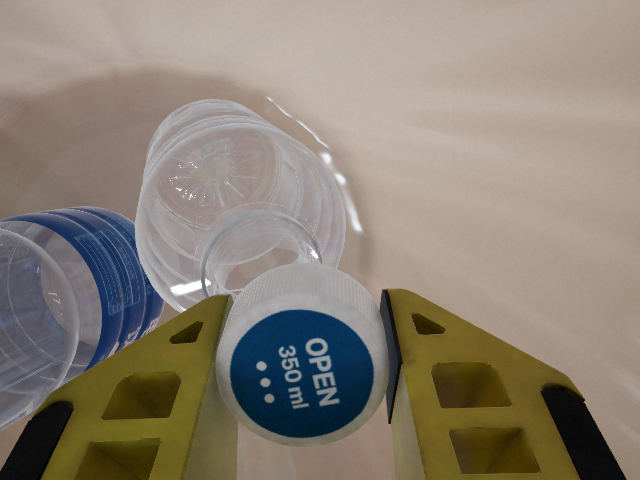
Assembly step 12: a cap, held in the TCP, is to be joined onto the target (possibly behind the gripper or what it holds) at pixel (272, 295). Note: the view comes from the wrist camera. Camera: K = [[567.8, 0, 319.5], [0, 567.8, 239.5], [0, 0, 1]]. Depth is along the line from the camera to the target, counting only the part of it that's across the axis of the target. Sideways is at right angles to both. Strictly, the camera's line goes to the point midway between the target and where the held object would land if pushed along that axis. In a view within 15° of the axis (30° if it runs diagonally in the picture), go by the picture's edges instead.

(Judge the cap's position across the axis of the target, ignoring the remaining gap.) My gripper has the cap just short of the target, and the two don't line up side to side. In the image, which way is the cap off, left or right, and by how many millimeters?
Right, 2.4 mm
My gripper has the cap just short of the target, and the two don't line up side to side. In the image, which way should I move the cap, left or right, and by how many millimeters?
Left, 2.4 mm
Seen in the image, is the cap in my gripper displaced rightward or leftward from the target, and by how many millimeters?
Rightward, 2.4 mm
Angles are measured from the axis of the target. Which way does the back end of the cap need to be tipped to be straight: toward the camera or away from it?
The back end needs to be tipped away from the camera.
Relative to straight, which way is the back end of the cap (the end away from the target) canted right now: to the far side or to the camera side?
Camera side
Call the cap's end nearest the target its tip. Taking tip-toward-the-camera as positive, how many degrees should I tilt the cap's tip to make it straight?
7 degrees
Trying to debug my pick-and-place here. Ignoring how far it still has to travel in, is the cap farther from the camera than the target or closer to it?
Farther
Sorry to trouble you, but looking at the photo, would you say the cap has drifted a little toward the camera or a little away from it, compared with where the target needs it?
away
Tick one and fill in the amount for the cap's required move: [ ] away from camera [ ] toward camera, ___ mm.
Toward camera, 1.3 mm
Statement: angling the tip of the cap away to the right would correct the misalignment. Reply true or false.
false
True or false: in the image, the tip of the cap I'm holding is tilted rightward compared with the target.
True
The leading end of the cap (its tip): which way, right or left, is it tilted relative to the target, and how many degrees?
Right, 14°
